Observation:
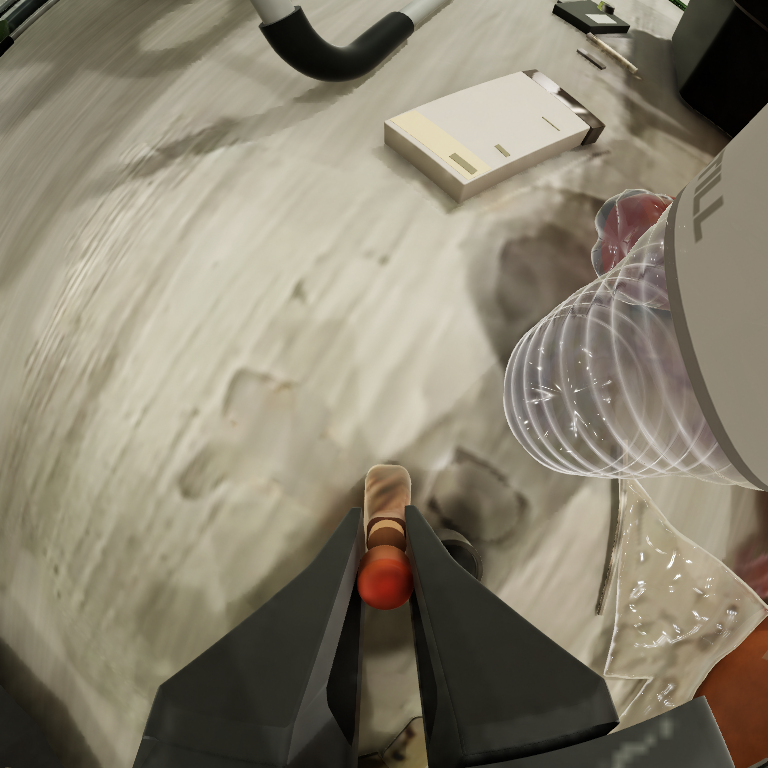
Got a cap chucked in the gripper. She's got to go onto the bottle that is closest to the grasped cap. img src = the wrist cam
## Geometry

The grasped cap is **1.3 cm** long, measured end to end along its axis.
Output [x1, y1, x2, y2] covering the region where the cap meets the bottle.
[330, 500, 450, 620]
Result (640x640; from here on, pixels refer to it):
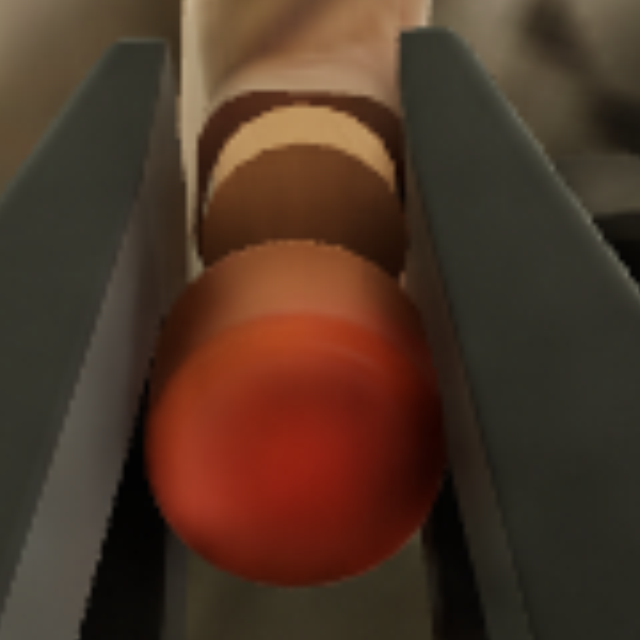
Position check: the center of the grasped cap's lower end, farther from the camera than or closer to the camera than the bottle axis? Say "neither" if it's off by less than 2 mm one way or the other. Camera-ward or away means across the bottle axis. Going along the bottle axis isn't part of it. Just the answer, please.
farther
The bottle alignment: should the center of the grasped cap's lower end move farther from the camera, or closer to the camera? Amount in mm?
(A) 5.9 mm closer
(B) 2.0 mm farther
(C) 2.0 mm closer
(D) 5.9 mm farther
A
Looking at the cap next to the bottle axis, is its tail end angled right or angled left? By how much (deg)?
right, 1°
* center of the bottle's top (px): (304, 242)
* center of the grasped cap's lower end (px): (293, 365)
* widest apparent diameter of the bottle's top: 208 px
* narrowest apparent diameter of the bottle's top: 195 px
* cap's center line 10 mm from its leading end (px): (295, 436)
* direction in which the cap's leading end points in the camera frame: [0.00, 0.16, 0.99]
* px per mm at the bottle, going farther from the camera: 21.1
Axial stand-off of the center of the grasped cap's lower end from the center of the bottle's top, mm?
Can't tell exactly when looking along the axis: about 0 to 9 mm. A side view would help.
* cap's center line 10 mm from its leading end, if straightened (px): (292, 437)
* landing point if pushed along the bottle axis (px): (293, 365)
